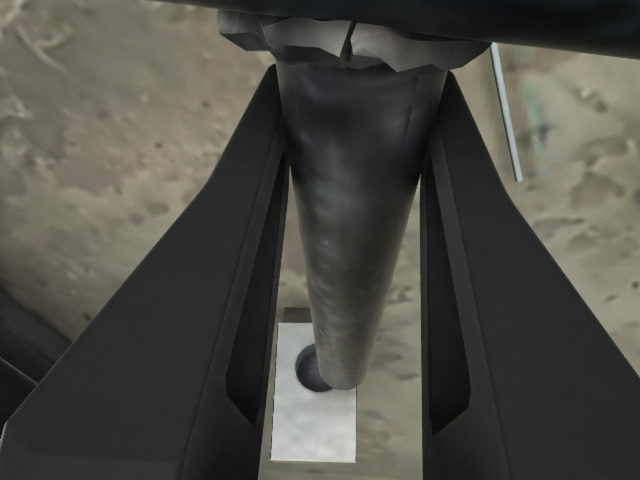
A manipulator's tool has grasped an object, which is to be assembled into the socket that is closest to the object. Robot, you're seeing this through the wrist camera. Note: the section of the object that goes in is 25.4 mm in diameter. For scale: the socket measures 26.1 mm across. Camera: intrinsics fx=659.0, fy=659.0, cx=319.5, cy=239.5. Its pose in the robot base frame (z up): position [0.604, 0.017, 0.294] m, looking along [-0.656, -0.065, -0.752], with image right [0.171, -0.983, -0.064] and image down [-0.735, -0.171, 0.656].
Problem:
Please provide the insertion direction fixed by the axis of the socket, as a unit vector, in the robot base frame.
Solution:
[-0.88, -0.15, -0.45]

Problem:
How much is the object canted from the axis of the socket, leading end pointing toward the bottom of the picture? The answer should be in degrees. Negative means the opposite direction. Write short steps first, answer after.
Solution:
Leading end at (343, 365)
50 mm back along its center line: (345, 344)
If it were straight, that would be at (344, 342)
The difference has a component of 2.1 px toward the bottom of the picture
At about 2.26 px/mm, that's 2.1 / 2.26 = 0.9 mm
Its rear end leans asin(0.9 / 50) = 1° that way, so its leading end points toward the top of the picture
=> -1

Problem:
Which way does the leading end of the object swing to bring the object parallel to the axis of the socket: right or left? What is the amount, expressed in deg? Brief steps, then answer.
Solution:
Leading end at (343, 365)
50 mm back along its center line: (345, 344)
If it were straight, that would be at (344, 342)
The difference has a component of 0.9 px right
At about 2.29 px/mm, that's 0.9 / 2.29 = 0.4 mm
Its rear end leans asin(0.4 / 50) = 0° that way
=> 0°

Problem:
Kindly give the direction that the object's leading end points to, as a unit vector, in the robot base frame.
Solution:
[-0.87, -0.14, -0.47]

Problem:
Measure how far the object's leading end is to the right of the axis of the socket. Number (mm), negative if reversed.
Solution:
12.3

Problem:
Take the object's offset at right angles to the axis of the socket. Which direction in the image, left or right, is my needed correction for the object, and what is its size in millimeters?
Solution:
Left, 12.3 mm
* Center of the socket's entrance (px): (319, 367)
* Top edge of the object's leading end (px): (343, 340)
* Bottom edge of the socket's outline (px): (319, 392)
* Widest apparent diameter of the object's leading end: 50 px
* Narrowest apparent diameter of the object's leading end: 49 px
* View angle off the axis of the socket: 11°
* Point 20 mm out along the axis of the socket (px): (318, 359)
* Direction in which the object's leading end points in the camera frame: [0.02, 0.36, 0.93]
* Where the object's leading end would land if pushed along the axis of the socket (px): (343, 370)
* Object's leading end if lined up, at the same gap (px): (319, 361)
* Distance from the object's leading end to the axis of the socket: 12.4 mm
